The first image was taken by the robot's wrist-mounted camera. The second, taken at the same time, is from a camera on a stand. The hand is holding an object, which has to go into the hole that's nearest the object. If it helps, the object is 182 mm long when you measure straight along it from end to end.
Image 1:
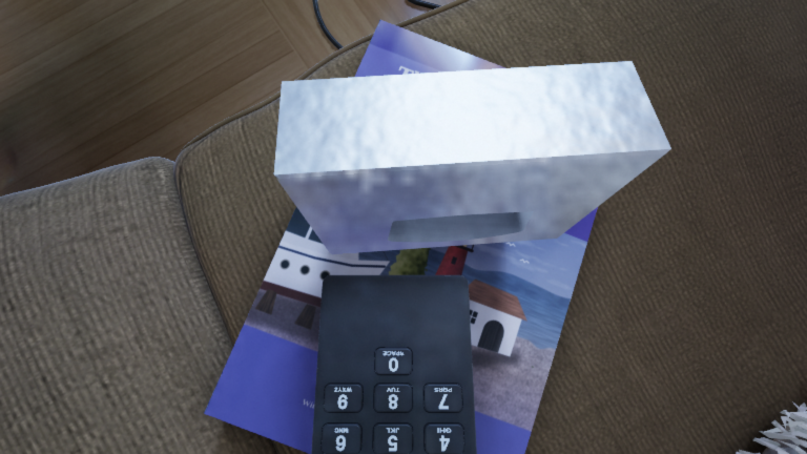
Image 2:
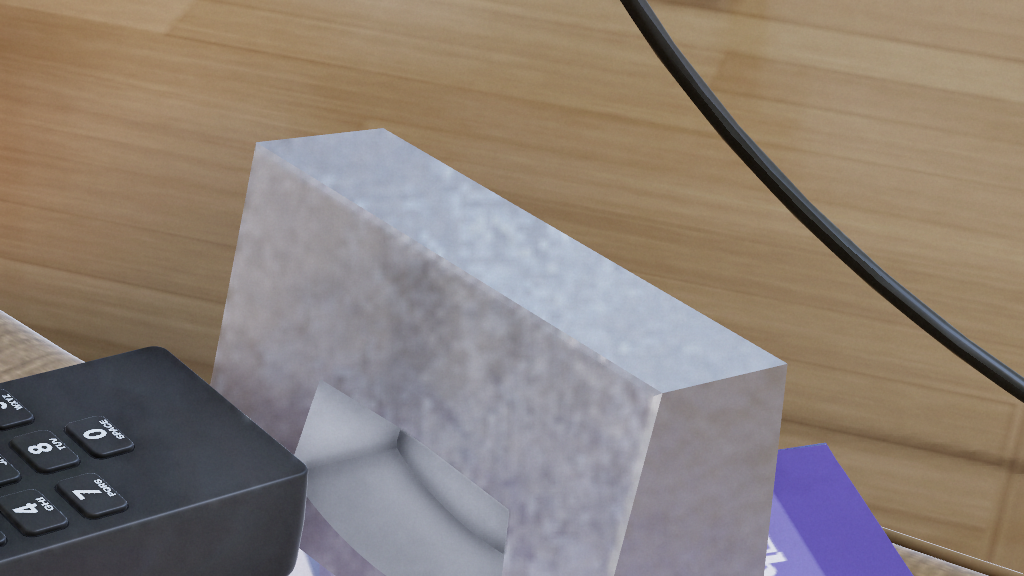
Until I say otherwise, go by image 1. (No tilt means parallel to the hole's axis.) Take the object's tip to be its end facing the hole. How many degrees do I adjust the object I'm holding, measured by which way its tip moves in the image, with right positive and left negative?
-4.8°
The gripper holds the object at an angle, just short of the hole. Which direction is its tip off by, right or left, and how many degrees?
Right, 4.8 degrees
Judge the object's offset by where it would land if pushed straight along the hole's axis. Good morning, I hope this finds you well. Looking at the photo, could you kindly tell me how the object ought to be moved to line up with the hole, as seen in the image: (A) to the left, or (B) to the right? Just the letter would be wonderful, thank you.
B
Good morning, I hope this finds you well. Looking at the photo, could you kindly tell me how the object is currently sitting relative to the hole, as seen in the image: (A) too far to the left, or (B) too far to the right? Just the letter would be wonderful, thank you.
A
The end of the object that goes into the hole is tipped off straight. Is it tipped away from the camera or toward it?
toward
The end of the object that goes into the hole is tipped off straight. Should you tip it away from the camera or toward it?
away
